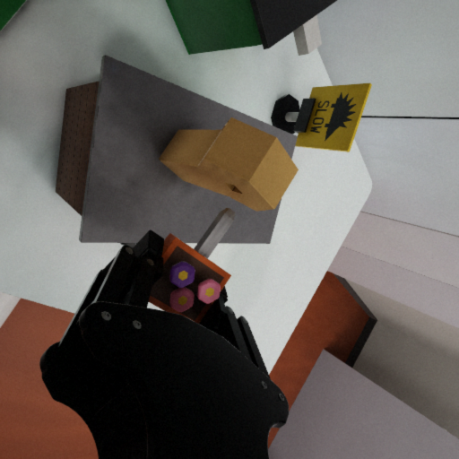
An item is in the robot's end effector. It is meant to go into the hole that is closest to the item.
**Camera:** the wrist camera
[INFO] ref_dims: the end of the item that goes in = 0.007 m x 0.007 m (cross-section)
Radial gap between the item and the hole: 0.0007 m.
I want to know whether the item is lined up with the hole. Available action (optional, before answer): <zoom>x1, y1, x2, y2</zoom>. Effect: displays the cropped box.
<zoom>190, 170, 290, 270</zoom>
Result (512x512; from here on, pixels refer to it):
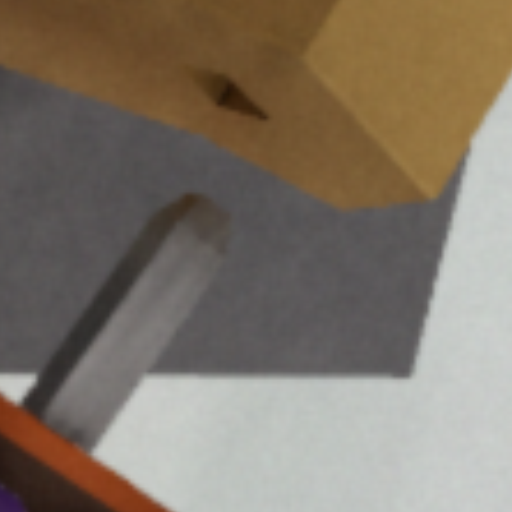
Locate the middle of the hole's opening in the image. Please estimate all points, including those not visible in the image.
(222, 91)
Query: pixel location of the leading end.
(211, 205)
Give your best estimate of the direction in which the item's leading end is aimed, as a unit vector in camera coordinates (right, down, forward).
[0.57, -0.82, 0.12]
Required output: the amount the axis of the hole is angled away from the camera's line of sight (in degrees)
75
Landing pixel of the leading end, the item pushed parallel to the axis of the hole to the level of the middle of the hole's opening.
(262, 123)
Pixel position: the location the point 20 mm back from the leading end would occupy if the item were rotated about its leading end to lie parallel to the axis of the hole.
(107, 369)
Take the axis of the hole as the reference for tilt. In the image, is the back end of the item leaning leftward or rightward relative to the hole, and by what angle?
Leftward, 3°
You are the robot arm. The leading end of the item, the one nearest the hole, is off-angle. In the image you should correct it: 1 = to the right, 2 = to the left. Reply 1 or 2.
2
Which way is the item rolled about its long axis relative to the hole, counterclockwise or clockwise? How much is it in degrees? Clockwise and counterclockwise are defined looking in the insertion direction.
Can't tell exactly from this view: probably between 8° clockwise and 24° counterclockwise. A closer look or another angle would help.
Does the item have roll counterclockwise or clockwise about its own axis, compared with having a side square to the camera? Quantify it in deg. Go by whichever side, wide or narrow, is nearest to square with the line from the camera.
Can't tell exactly from this view: somewhere between 31° clockwise and 1° counterclockwise. I'd look again from closer, or from another side.
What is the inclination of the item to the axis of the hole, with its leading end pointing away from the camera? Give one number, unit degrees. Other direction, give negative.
-1
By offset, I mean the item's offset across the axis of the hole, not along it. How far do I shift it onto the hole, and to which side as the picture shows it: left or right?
5.3 mm to the left
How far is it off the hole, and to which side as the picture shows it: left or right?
5.3 mm to the right
